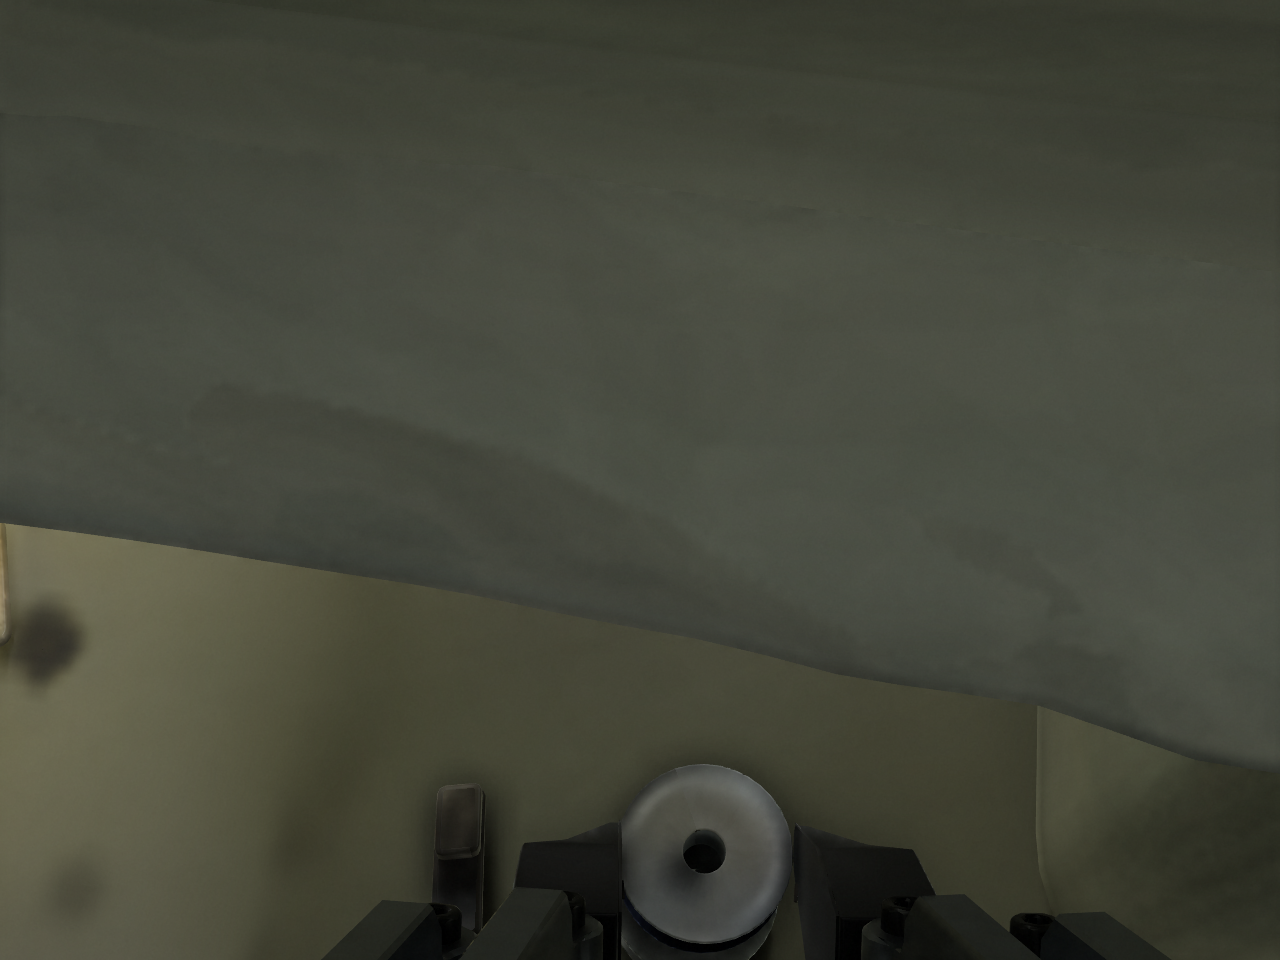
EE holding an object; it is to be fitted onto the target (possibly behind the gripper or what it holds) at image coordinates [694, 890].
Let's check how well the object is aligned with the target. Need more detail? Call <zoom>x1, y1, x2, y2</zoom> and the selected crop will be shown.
<zoom>500, 600, 860, 960</zoom>
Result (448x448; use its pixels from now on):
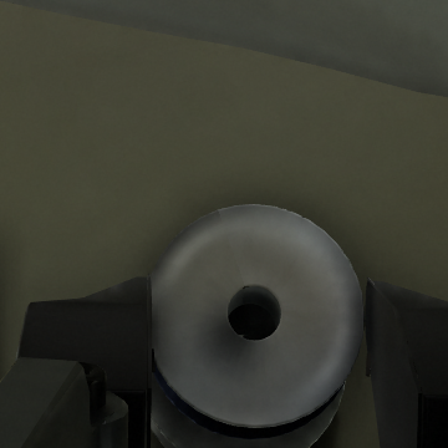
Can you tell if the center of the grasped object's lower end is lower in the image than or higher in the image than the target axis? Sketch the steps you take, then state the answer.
Bottom at [250, 330], target at [241, 361]
Gap along the axis ≈ 2.0 mm
Pushed straight on, it lands at [249, 332]
Its miss has a component of 28.1 px up in the image
Scale that way ≈ 8.42 px/mm
Offset = 28.1 / 8.42 = 3.3 mm
Answer: Higher
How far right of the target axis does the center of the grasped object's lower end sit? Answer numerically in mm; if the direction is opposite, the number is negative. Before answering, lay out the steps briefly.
Bottom at [250, 330], target at [241, 361]
Gap along the axis ≈ 2.0 mm
Pushed straight on, it lands at [249, 332]
Its miss has a component of 7.7 px right
Scale that way ≈ 8.22 px/mm
Offset = 7.7 / 8.22 = 0.9 mm
Answer: 0.9
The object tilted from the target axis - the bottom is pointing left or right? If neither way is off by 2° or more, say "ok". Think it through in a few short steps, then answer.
Bottom at [250, 330]
10 mm back along its center line: [254, 313]
If it were straight, that would be at [256, 316]
The difference has a component of 2.0 px left
At about 8.6 px/mm, that's 2.0 / 8.6 = 0.2 mm
Its upper end leans asin(0.2 / 10) = 1° that way, so its bottom points right
Answer: ok
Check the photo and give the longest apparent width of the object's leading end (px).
216 px
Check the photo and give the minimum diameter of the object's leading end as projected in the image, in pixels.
209 px
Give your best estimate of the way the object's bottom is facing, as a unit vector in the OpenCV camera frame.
[-0.01, 0.42, 0.91]
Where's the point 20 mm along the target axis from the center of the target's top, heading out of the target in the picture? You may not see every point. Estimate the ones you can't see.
[253, 335]
